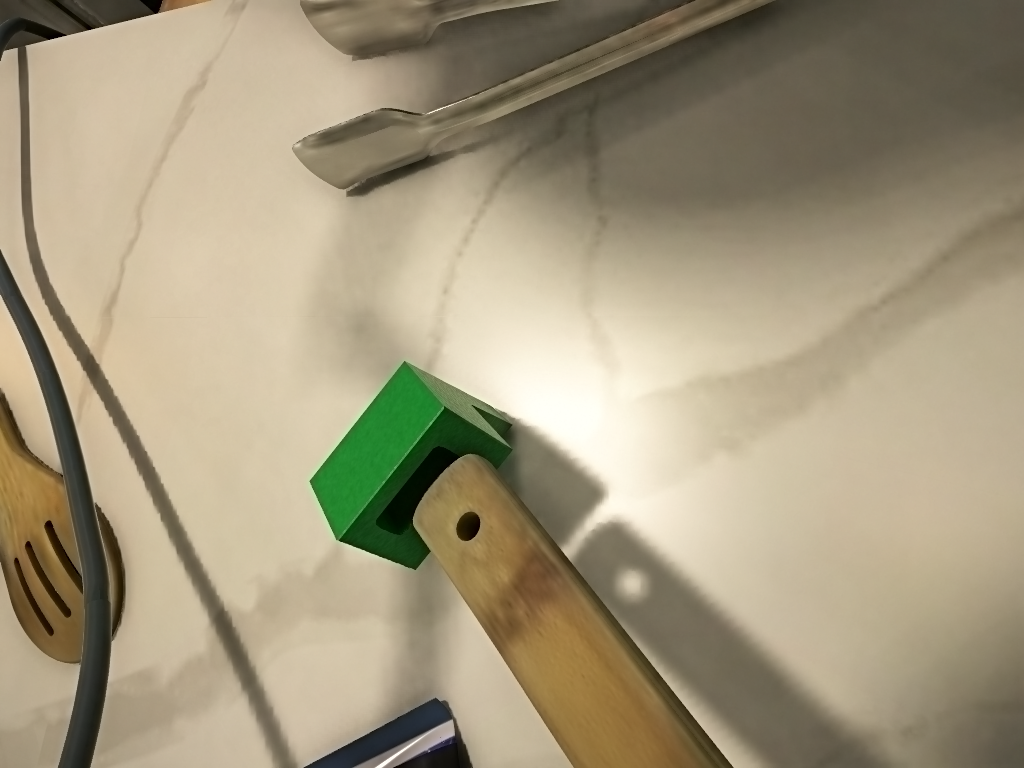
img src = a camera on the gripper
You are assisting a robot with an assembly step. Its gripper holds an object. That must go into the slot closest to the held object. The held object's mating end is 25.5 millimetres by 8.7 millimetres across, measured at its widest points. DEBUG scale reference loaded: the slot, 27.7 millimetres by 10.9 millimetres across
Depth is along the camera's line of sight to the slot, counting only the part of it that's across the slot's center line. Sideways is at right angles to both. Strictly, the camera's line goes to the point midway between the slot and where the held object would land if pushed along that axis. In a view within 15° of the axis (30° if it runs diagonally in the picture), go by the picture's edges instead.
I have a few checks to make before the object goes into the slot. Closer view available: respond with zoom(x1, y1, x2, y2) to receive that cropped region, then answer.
zoom(240, 288, 720, 768)
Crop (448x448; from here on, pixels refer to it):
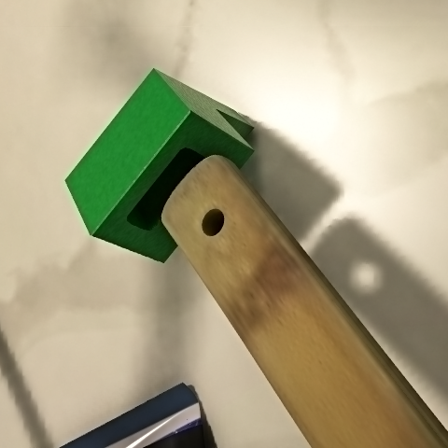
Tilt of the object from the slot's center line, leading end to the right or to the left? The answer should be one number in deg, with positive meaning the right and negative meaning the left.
0
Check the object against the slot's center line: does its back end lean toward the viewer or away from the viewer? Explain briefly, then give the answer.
Leading end at (189, 182)
50 mm back along its center line: (286, 314)
If it were straight, that would be at (278, 304)
The difference has a component of 13.3 px away from the viewer
At about 2.55 px/mm, that's 13.3 / 2.55 = 5.2 mm
Its back end leans asin(5.2 / 50) = 6° that way, so its leading end points toward the viewer
=> away
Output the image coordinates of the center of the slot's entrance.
(167, 189)
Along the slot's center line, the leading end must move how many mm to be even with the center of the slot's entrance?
2.6 mm
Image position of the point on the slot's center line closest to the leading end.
(170, 194)
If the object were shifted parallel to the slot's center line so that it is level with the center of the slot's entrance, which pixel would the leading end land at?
(186, 177)
